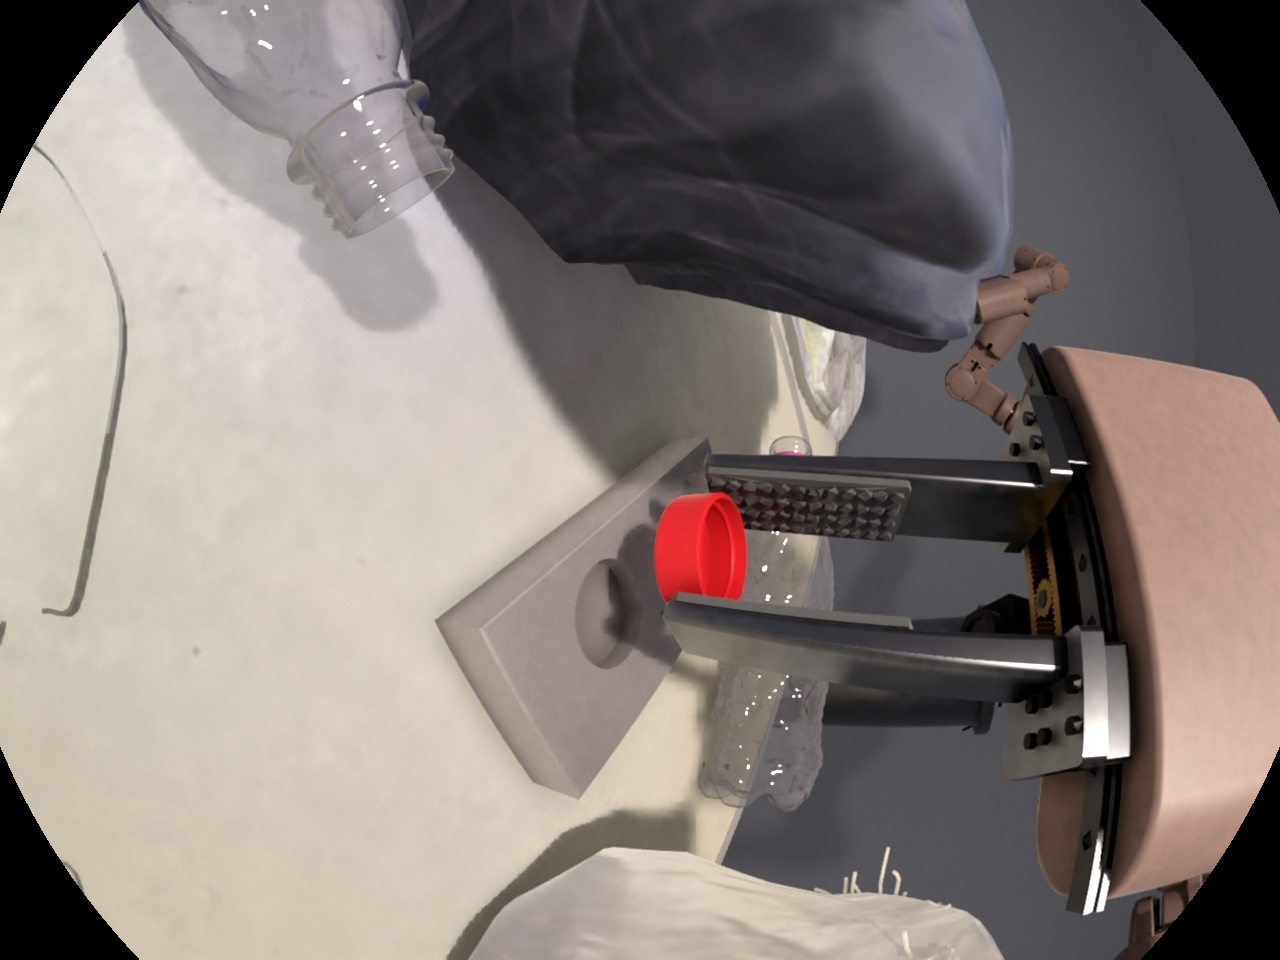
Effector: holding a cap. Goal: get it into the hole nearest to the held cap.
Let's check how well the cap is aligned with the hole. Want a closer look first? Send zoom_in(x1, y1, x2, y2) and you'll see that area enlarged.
zoom_in(410, 270, 830, 690)
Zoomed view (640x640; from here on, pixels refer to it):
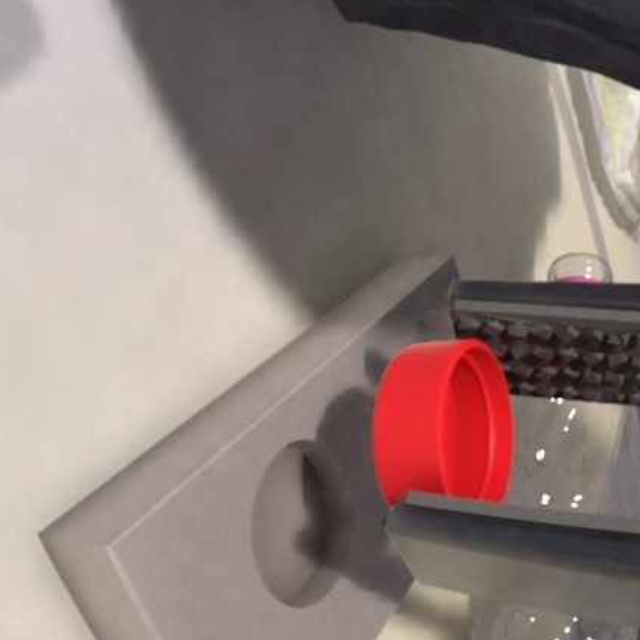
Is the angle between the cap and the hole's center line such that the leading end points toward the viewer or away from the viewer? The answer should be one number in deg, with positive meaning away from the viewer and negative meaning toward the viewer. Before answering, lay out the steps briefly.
Leading end at (416, 435)
10 mm back along its center line: (472, 434)
If it were straight, that would be at (472, 433)
The difference has a component of 0.0 px toward the viewer
At about 2.54 px/mm, that's 0.0 / 2.54 = 0.0 mm
Its back end leans asin(0.0 / 10) = 0° that way
=> 0
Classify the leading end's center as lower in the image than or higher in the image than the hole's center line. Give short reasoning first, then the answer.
Leading end at (416, 435), hole at (307, 523)
Gap along the axis ≈ 23.3 mm
Pushed straight in, it lands at (303, 438)
Its miss has a component of 85.2 px toward the top of the picture
Scale that way ≈ 5.46 px/mm
Offset = 85.2 / 5.46 = 15.6 mm
=> Higher
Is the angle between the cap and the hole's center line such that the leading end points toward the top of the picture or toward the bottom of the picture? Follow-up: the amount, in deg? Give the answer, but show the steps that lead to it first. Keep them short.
Leading end at (416, 435)
10 mm back along its center line: (472, 434)
If it were straight, that would be at (472, 433)
The difference has a component of 1.0 px toward the bottom of the picture
At about 6.28 px/mm, that's 1.0 / 6.28 = 0.2 mm
Its back end leans asin(0.2 / 10) = 1° that way, so its leading end points toward the top of the picture
=> Up, 1°
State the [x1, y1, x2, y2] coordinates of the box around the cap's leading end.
[368, 344, 455, 527]
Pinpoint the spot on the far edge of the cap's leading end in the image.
(455, 440)
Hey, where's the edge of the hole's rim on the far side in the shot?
(353, 521)
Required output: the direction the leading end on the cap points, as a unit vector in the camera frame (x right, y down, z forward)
[-0.84, 0.09, 0.54]
